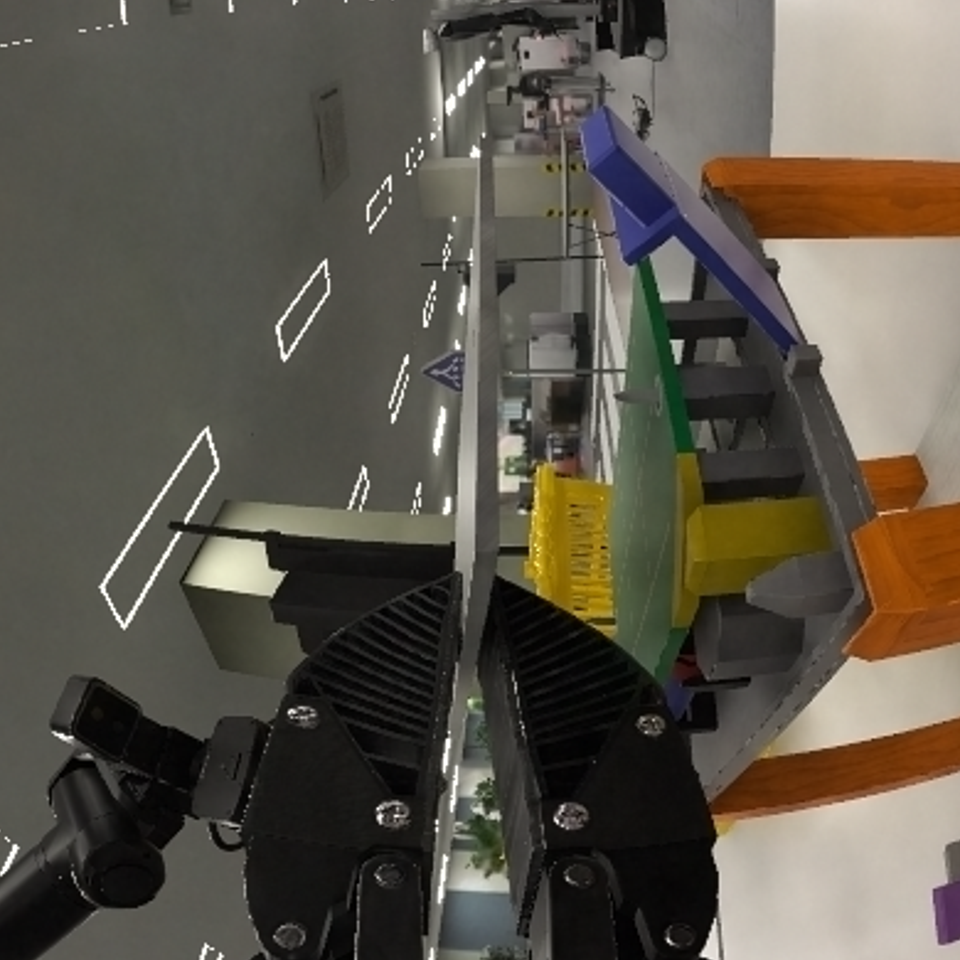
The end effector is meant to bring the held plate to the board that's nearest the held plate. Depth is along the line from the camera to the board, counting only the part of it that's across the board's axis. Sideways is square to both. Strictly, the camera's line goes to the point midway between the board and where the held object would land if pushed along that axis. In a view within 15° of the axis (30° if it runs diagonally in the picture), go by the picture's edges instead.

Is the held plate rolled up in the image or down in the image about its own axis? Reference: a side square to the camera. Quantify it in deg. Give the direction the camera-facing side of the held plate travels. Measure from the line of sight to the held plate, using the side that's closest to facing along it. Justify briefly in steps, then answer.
Across its leading end, its midline runs from [472, 682] to [478, 317]
Square to the camera, that would run from [466, 680] to [485, 256]
So it's rolled about 34° up in the image
So: up, 34 degrees
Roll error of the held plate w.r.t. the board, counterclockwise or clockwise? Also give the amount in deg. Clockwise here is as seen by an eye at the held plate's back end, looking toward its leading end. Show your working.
Across its leading end, its midline runs from [472, 682] to [478, 317]
Matched to the board, that would run from [474, 674] to [477, 329]
So it's rolled about 5° clockwise
So: clockwise, 5 degrees
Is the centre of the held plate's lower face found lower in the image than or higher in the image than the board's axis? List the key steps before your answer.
Leading end at [476, 468], board at [634, 534]
Gap along the axis ≈ 45.6 mm
Pushed straight on, it lands at [636, 467]
Its miss has a component of 67.1 px up in the image
Scale that way ≈ 3.42 px/mm
Offset = 67.1 / 3.42 = 19.6 mm
So: higher
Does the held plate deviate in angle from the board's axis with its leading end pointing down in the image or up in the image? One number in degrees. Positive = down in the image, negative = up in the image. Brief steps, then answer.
Leading end at [476, 468]
10 mm back along its center line: [441, 467]
If it were straight, that would be at [441, 468]
The difference has a component of 0.8 px up in the image
At about 3.44 px/mm, that's 0.8 / 3.44 = 0.2 mm
Its back end leans asin(0.2 / 10) = 1° that way, so its leading end points down in the image
So: 1
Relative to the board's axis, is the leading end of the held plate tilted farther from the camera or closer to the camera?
farther
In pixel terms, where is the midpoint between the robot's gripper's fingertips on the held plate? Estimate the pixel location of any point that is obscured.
[470, 621]
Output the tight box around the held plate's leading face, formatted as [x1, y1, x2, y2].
[459, 136, 499, 739]
